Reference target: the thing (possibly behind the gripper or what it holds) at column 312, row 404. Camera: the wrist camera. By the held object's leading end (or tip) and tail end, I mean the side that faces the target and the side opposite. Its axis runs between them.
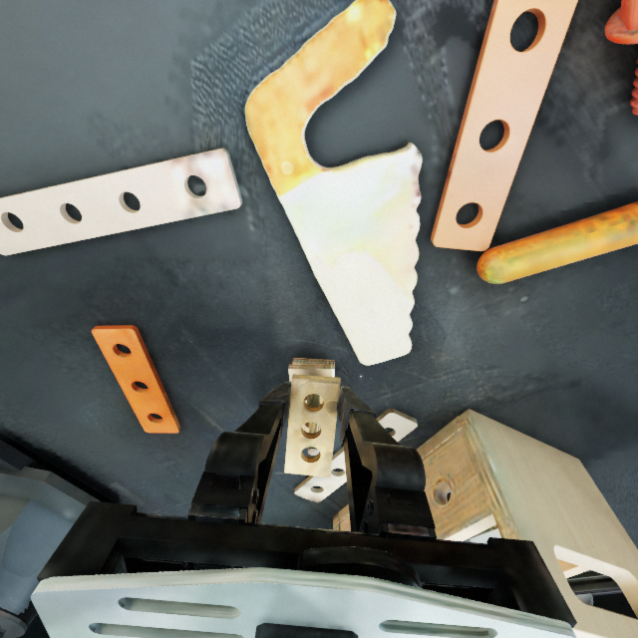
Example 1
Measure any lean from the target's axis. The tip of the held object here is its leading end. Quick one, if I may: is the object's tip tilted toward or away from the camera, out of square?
Away
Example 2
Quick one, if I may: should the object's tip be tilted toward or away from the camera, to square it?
Toward
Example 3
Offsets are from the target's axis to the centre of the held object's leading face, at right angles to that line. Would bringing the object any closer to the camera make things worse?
Yes
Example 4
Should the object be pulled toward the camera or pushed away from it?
pushed
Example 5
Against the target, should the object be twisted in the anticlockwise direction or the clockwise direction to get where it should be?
anticlockwise
